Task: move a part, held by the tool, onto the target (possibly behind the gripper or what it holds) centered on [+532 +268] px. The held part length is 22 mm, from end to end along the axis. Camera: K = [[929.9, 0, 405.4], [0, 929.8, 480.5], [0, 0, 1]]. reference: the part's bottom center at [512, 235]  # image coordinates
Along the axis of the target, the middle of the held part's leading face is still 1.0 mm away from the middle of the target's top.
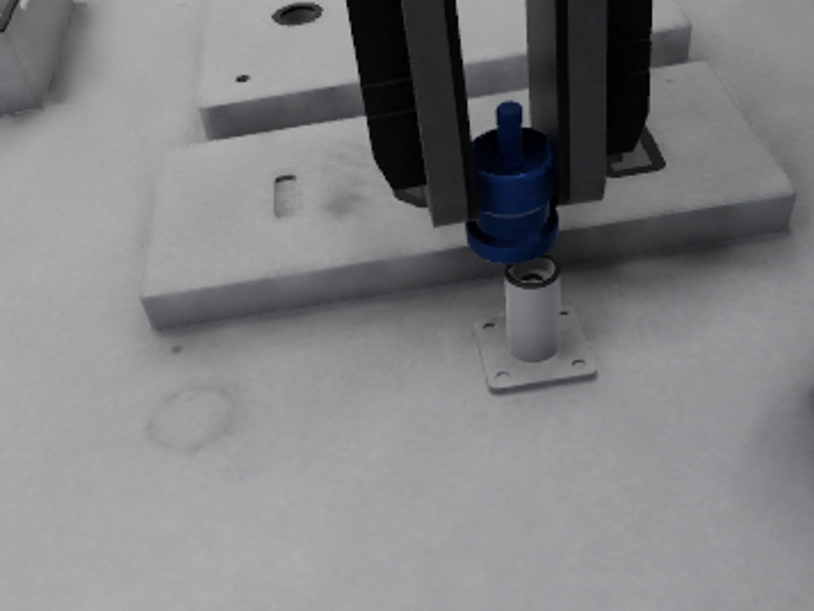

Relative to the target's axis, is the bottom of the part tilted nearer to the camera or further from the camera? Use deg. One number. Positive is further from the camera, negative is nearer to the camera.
4
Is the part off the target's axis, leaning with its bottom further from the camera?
yes
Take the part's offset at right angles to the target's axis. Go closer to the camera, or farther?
Closer.
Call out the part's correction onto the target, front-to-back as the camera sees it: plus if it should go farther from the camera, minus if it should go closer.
-7 mm
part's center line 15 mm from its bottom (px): [510, 152]
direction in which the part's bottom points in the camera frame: [0.11, 0.59, 0.80]
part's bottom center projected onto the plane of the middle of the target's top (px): [512, 241]
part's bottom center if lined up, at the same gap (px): [532, 263]
